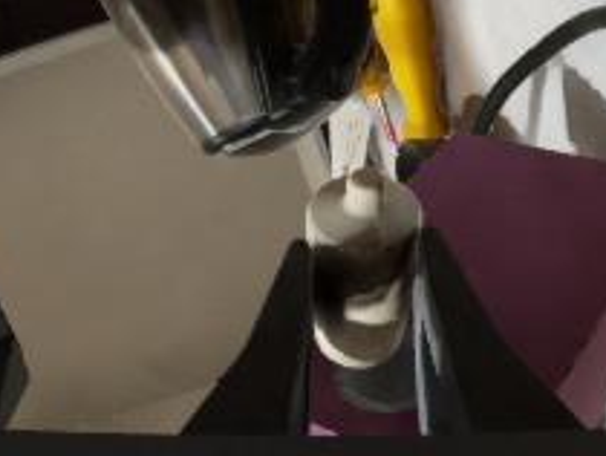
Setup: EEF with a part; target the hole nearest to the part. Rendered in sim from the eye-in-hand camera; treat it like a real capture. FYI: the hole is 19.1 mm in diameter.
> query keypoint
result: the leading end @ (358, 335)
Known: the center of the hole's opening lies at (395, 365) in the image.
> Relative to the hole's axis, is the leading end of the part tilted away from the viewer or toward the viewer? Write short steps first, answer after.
If it were straight, the part would be seen about 48° from end-on
It's seen about 38° from end-on
Its rear end leans 48 - 38 = 10° toward the viewer, so its leading end points away from the viewer
Answer: away

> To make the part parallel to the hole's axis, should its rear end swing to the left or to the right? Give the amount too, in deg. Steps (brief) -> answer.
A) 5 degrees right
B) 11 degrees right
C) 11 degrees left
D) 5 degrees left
Leading end at (358, 335)
30 mm back along its center line: (364, 219)
If it were straight, that would be at (324, 204)
The difference has a component of 35.6 px to the right
At about 6.19 px/mm, that's 35.6 / 6.19 = 5.8 mm
Its rear end leans asin(5.8 / 30) = 11° that way, so its leading end points to the left
Answer: C
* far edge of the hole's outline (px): (386, 331)
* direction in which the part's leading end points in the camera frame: [-0.06, 0.70, 0.71]
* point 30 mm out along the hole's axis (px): (365, 241)
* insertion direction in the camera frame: [0.17, 0.79, 0.60]
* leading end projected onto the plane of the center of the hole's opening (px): (367, 369)
